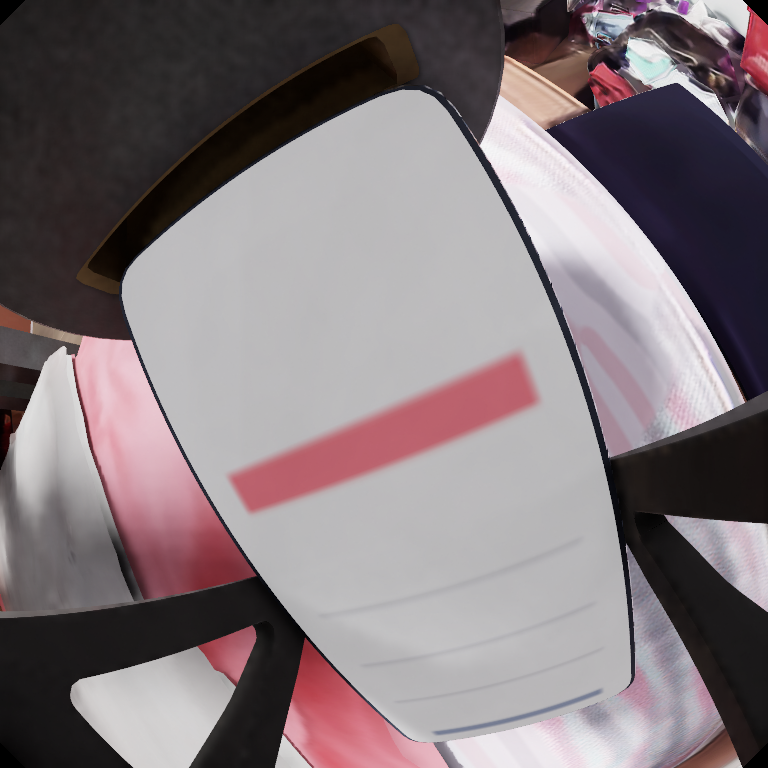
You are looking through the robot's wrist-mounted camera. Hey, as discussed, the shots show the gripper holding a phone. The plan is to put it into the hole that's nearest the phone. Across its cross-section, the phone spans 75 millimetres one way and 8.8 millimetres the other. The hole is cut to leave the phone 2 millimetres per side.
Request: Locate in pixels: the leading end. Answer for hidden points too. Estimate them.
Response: (247, 174)
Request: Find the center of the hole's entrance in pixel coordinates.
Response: (217, 165)
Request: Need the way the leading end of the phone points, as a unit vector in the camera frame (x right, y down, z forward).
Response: [-0.43, -0.90, -0.11]
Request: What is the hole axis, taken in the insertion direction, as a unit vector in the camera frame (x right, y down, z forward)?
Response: [-0.39, -0.89, 0.25]
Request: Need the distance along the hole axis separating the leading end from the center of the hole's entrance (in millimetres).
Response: 7.5
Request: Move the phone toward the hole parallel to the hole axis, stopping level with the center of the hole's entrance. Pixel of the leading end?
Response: (242, 154)
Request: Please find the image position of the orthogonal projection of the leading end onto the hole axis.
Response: (221, 185)
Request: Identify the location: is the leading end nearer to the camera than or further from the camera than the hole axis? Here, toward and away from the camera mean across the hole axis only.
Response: Nearer
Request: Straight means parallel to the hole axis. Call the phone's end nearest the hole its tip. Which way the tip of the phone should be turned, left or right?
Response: It should be turned to the right.
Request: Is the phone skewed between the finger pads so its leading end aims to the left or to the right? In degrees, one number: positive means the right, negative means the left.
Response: 0
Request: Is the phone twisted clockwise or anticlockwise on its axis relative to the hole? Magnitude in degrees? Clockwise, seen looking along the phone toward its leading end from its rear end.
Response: 1° clockwise
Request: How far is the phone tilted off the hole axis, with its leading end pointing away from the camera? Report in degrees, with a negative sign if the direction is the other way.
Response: -20
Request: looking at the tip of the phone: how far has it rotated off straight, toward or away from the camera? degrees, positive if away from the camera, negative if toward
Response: -20°
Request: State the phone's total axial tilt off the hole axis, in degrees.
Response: 21
